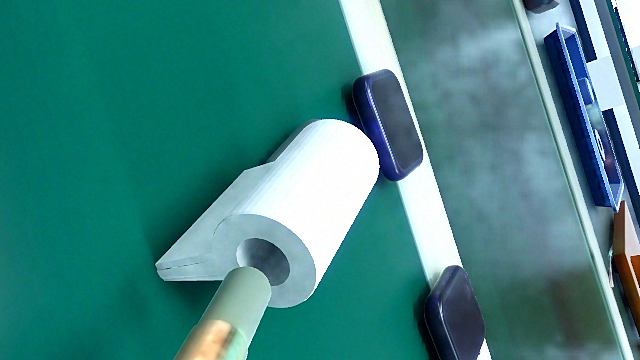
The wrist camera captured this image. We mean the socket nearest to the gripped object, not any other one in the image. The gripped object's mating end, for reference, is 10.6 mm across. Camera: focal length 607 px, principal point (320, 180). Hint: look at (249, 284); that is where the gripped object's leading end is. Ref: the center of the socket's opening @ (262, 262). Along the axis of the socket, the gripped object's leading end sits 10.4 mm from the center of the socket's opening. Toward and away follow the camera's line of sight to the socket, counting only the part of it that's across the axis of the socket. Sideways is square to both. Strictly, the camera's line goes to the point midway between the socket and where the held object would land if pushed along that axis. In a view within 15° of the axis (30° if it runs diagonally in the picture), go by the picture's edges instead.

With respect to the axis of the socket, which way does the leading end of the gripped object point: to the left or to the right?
Left

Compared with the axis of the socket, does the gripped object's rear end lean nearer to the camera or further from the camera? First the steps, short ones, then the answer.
Leading end at (249, 284)
10 mm back along its center line: (233, 315)
If it were straight, that would be at (225, 317)
The difference has a component of 5.6 px nearer to the camera
At about 3.53 px/mm, that's 5.6 / 3.53 = 1.6 mm
Its rear end leans asin(1.6 / 10) = 9° that way, so its leading end points further from the camera
=> Nearer

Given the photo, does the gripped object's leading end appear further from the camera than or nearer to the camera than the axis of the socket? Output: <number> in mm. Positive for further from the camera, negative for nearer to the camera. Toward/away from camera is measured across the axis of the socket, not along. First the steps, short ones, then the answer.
Leading end at (249, 284), socket at (262, 262)
Gap along the axis ≈ 10.4 mm
Pushed straight in, it lands at (271, 253)
Its miss has a component of 11.9 px nearer to the camera
Scale that way ≈ 3.36 px/mm
Offset = 11.9 / 3.36 = 3.5 mm
=> -3.5

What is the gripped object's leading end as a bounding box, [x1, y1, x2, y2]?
[226, 263, 273, 304]

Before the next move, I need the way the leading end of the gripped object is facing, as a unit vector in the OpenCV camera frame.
[0.19, -0.42, 0.89]

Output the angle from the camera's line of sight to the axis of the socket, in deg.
46°

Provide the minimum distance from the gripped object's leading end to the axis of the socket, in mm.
3.6 mm
